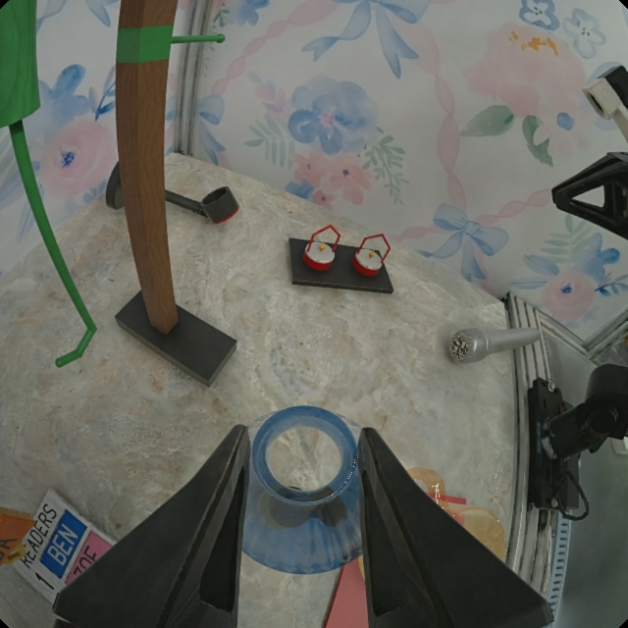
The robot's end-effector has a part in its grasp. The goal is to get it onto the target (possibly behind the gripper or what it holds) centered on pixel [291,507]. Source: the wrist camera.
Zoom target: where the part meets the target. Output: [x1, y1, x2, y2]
[130, 298, 460, 628]
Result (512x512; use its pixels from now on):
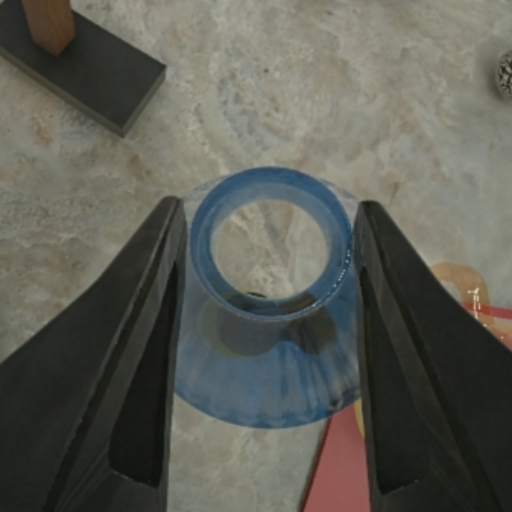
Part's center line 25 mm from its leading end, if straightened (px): (289, 289)
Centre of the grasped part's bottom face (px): (269, 294)
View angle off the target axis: 11°

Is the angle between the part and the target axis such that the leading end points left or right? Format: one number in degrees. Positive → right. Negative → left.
14

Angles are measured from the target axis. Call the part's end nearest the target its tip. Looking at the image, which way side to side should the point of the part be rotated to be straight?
Left

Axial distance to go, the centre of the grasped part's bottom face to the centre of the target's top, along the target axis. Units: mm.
Unclear from nearly end-on: probably 39 to 61 mm. A look from the side would settle it.

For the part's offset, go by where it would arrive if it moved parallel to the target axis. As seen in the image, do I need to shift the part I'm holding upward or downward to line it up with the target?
downward

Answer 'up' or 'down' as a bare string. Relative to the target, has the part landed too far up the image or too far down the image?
up

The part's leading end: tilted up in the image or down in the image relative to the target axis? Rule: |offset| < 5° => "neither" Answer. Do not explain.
neither

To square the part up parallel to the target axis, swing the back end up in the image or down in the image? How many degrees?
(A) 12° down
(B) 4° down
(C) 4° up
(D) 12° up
B
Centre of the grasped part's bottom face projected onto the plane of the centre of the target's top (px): (246, 300)
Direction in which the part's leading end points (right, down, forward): [-0.03, 0.65, 0.76]
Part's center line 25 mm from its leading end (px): (270, 283)
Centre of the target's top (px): (250, 324)

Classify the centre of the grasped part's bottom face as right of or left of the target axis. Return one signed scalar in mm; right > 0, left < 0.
-2.0
